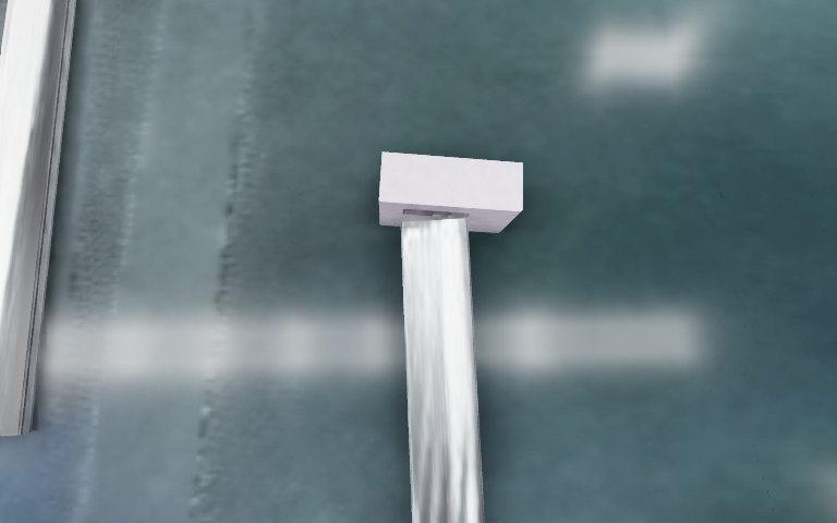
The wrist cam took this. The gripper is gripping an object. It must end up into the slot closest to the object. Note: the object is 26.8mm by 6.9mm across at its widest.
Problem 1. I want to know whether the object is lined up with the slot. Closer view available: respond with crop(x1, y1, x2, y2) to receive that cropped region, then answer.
crop(250, 110, 570, 430)
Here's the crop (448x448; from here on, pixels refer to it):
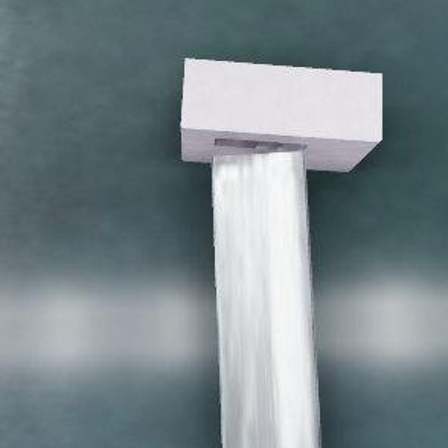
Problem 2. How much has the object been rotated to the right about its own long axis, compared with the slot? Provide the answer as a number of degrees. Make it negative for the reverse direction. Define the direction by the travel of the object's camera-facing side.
-8
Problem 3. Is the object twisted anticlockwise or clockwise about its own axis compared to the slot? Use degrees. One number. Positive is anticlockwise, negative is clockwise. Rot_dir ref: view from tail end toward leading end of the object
8
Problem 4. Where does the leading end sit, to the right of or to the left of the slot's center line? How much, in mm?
left, 0.5 mm
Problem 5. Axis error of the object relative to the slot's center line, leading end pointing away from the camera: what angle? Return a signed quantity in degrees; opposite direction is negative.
-4
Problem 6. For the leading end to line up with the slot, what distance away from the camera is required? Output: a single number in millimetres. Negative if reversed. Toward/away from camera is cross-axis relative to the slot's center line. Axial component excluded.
8.0
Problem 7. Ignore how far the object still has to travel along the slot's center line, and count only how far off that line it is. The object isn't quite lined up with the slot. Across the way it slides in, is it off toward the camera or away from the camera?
toward
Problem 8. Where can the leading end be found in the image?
(258, 156)
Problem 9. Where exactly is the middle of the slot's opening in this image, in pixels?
(260, 145)
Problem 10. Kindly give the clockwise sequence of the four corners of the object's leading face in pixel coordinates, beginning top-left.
(210, 156), (305, 151), (303, 156), (213, 161)
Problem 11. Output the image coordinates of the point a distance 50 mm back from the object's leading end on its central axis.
(266, 331)
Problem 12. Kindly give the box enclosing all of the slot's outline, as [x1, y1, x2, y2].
[213, 137, 308, 151]
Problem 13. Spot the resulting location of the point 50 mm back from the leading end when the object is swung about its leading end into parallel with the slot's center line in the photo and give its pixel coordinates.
(250, 331)
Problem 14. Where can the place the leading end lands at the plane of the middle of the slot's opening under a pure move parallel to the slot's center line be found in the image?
(258, 137)
